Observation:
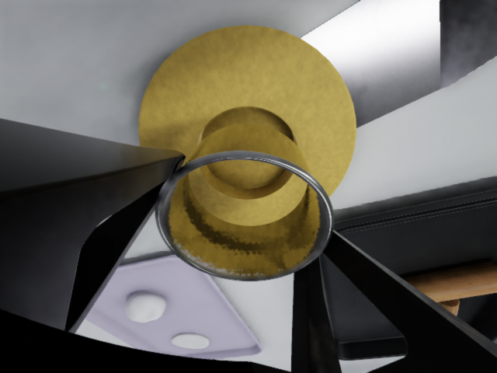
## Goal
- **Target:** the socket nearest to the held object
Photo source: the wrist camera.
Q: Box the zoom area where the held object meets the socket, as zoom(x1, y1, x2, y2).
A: zoom(160, 80, 370, 290)
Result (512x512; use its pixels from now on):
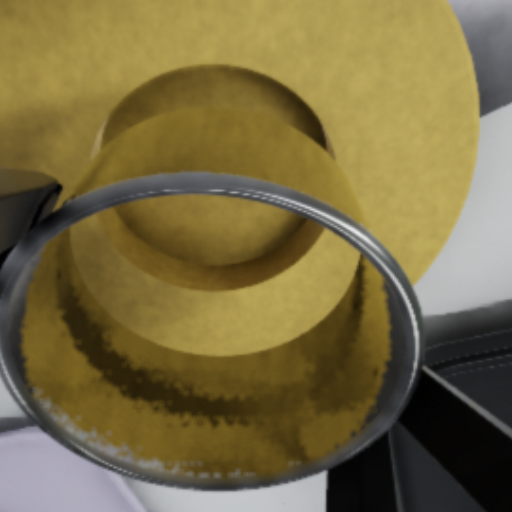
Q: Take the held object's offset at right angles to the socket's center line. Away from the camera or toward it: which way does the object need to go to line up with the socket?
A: toward
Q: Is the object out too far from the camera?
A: Yes
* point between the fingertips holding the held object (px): (211,290)
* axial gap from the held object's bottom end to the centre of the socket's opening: 27.6 mm
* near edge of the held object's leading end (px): (218,106)
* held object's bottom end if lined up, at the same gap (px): (211,249)
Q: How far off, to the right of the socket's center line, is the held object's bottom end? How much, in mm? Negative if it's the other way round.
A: 0.6
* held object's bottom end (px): (214,253)
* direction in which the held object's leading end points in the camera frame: [0.05, -0.57, 0.82]
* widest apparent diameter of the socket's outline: 249 px
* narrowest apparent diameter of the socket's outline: 226 px
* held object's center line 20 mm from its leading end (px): (208,311)
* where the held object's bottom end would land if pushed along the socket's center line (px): (215,197)
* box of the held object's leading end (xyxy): [68, 107, 363, 356]
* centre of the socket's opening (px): (213,194)
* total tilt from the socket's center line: 2.3 deg
